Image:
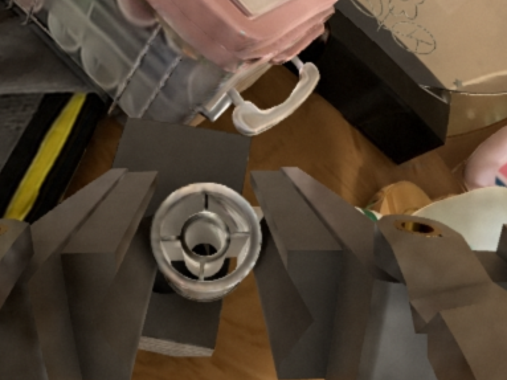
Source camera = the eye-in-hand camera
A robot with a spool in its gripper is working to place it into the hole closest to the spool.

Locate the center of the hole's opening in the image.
(166, 251)
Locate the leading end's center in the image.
(204, 258)
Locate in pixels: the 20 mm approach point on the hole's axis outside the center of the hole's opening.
(162, 228)
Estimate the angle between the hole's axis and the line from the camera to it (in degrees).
18
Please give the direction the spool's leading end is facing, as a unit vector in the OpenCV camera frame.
[-0.04, 0.07, 1.00]
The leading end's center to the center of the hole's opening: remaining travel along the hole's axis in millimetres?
4.7 mm
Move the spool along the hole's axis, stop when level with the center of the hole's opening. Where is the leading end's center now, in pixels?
(203, 262)
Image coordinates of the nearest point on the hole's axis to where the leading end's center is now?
(165, 246)
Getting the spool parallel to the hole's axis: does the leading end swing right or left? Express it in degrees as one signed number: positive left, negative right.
1
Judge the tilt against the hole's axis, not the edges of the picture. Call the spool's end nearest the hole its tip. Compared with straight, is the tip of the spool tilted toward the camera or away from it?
The tip is tilted 8° away from the camera.
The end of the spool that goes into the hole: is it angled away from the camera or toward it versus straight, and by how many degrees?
Away from the camera, 8°
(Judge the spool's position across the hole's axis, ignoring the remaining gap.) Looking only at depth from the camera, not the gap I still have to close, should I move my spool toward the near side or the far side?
Toward the far side.
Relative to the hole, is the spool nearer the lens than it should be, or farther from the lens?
Nearer
